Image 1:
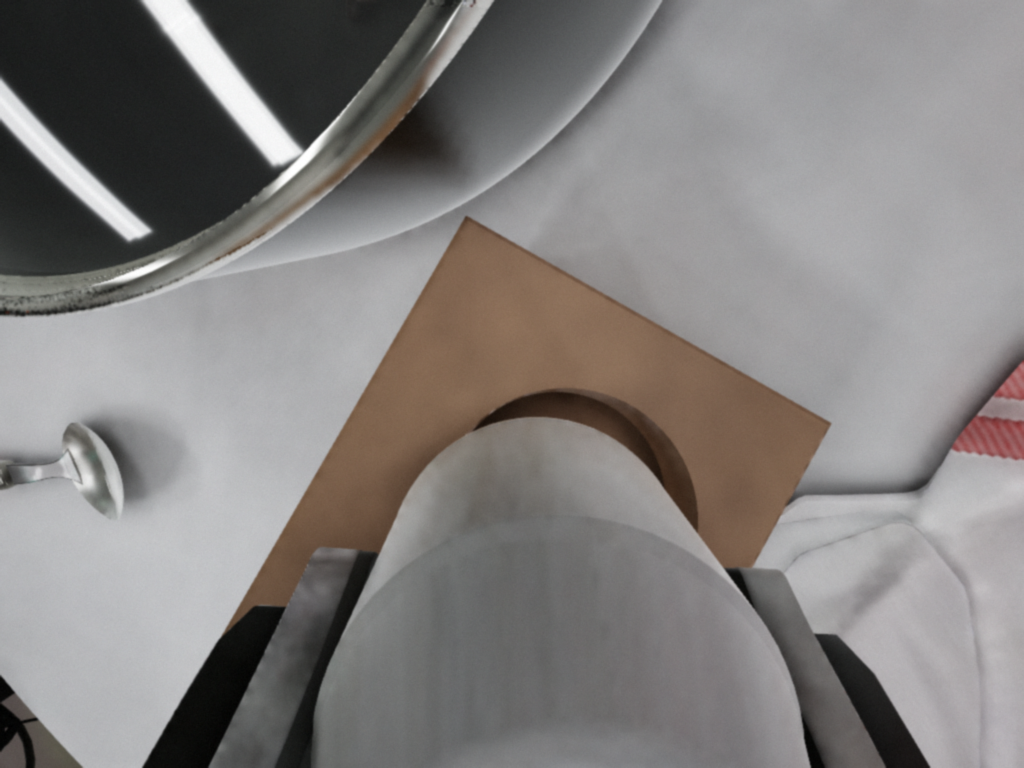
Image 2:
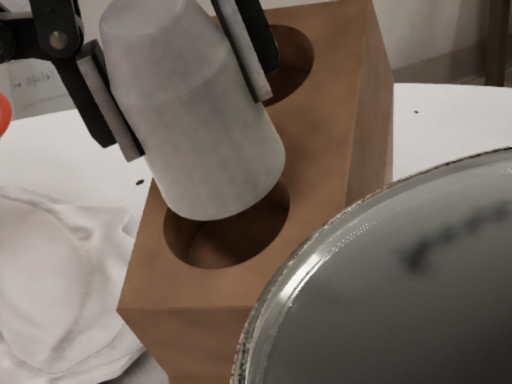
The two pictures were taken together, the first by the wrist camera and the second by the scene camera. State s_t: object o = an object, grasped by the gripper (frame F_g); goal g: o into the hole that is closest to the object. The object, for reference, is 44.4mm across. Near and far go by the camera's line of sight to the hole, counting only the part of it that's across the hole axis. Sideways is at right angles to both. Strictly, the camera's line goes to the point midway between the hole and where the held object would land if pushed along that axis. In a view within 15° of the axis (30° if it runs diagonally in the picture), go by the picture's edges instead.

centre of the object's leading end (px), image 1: (536, 560)
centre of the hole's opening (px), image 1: (566, 520)
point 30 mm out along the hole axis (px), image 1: (585, 557)
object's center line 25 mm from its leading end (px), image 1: (543, 628)
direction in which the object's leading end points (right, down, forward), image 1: [0.00, -0.05, 1.00]
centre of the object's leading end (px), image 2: (223, 170)
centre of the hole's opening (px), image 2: (225, 212)
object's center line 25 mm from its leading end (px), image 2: (197, 118)
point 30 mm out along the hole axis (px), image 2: (196, 159)
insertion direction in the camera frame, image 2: [0.29, 0.60, 0.75]
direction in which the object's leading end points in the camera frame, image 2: [0.32, 0.66, 0.68]
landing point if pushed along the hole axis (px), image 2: (237, 198)
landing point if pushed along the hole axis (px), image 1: (532, 541)
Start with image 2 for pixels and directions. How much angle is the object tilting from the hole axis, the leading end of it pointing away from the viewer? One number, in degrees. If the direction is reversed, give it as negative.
-5
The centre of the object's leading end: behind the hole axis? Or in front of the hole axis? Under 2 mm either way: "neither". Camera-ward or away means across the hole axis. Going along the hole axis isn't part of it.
behind
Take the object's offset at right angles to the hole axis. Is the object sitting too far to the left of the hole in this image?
No
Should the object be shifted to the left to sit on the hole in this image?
Yes
